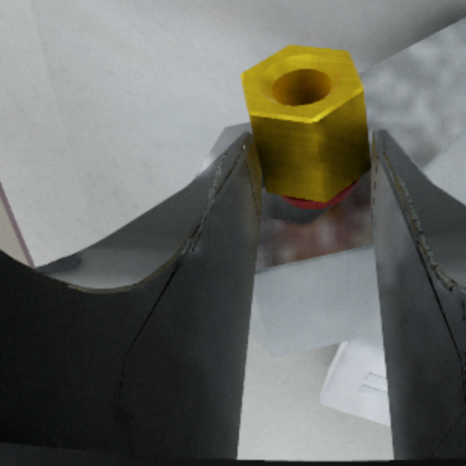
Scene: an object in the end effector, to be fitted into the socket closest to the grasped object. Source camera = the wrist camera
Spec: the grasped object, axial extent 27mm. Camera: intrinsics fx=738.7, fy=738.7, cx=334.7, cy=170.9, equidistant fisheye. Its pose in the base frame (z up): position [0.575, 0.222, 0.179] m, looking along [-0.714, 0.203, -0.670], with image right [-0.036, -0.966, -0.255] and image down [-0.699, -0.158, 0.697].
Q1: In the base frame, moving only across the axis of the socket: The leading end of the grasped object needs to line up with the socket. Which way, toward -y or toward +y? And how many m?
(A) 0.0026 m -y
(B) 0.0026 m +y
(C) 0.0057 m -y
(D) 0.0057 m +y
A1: D
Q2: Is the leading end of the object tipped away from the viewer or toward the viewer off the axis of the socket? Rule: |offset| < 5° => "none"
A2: none
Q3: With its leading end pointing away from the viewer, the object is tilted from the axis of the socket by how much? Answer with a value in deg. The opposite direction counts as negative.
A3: 0
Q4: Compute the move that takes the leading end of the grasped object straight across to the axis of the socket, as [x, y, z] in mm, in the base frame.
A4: [-0.3, 5.7, -1.2]
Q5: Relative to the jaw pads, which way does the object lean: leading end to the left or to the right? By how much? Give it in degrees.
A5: right, 5°
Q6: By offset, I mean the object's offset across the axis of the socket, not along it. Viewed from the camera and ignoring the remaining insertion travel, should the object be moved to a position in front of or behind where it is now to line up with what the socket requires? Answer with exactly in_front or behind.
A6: behind
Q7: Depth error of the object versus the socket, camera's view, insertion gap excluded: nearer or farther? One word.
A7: nearer
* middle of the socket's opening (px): (294, 179)
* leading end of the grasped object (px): (316, 178)
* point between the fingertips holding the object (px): (312, 124)
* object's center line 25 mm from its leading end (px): (301, 87)
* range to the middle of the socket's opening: 16.2 cm
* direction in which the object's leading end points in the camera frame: [0.10, 0.70, 0.71]
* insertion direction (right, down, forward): [0.08, 0.71, 0.70]
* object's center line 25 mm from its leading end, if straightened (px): (303, 86)
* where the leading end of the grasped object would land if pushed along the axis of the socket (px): (317, 187)
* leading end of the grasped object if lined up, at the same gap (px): (292, 171)
